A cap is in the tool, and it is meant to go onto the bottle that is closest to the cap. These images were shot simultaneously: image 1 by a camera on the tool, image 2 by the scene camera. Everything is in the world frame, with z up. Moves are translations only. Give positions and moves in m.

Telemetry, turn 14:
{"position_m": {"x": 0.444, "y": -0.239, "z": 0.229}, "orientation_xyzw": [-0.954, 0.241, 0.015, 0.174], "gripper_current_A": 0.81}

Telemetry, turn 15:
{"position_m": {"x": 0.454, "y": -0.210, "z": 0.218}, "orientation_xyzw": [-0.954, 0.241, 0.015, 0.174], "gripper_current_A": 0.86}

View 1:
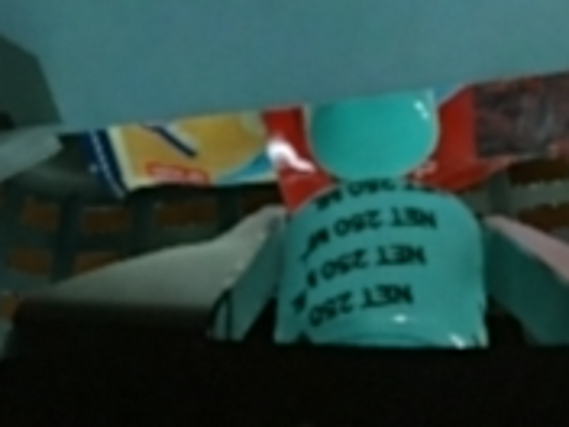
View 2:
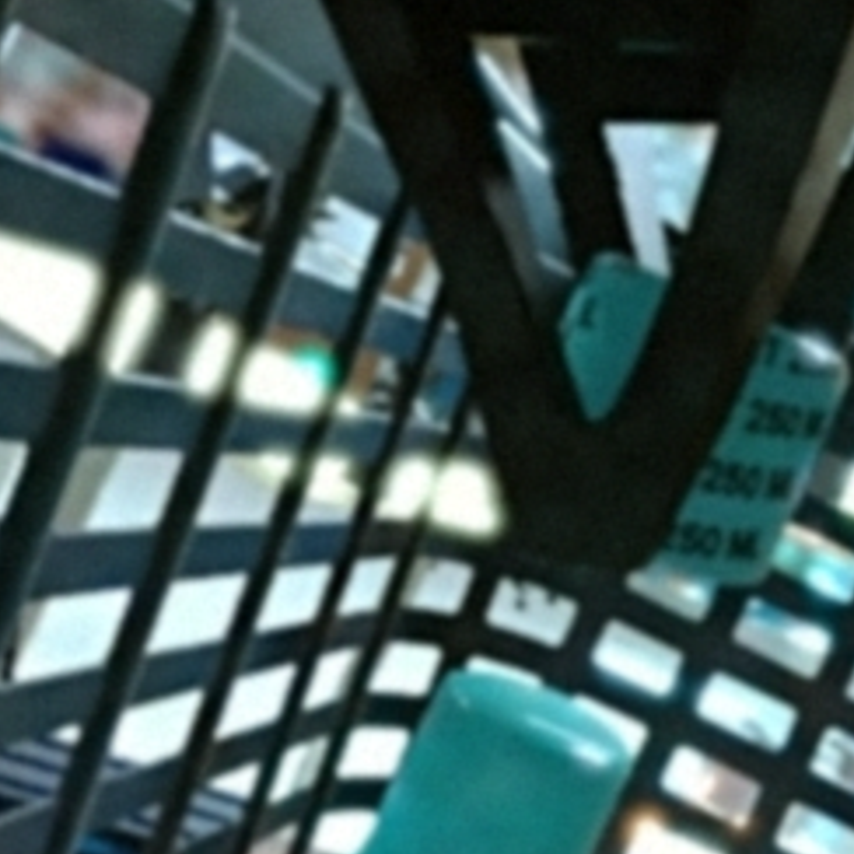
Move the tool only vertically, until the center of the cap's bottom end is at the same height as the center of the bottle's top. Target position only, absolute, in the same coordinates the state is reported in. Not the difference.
{"x": 0.454, "y": -0.210, "z": 0.194}
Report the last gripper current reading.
0.86 A
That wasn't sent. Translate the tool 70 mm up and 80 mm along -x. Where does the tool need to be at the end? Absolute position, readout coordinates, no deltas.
{"x": 0.374, "y": -0.210, "z": 0.288}
